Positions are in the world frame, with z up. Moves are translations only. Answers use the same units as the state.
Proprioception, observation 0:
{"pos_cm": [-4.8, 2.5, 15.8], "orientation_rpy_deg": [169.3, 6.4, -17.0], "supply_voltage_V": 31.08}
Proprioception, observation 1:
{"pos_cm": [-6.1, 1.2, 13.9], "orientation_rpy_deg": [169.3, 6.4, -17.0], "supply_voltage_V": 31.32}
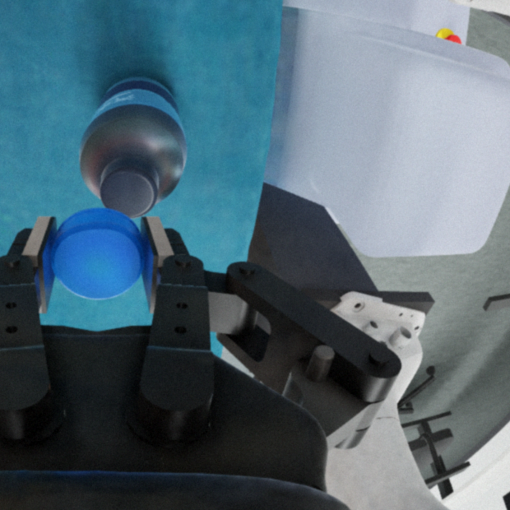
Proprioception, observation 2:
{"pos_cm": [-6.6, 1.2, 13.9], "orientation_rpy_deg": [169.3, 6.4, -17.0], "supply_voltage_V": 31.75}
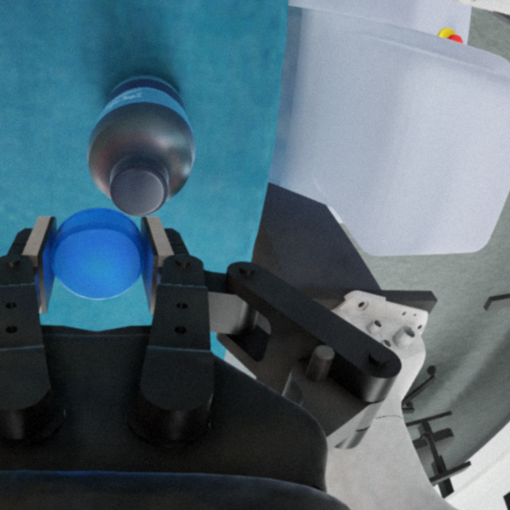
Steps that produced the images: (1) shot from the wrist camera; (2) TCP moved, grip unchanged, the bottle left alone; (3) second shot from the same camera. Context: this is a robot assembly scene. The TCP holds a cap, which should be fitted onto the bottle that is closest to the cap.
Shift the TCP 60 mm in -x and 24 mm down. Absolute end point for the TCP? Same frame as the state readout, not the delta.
[-12.6, 1.2, 11.5]

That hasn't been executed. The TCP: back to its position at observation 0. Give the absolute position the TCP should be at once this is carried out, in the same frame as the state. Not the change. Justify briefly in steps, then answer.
Now at [-6.6, 1.2, 13.9]
Move by [1.8, 1.3, 1.9]
x: -6.6 + 1.8 = -4.8
y: 1.2 + 1.3 = 2.5
z: 13.9 + 1.9 = 15.8
Answer: [-4.8, 2.5, 15.8]
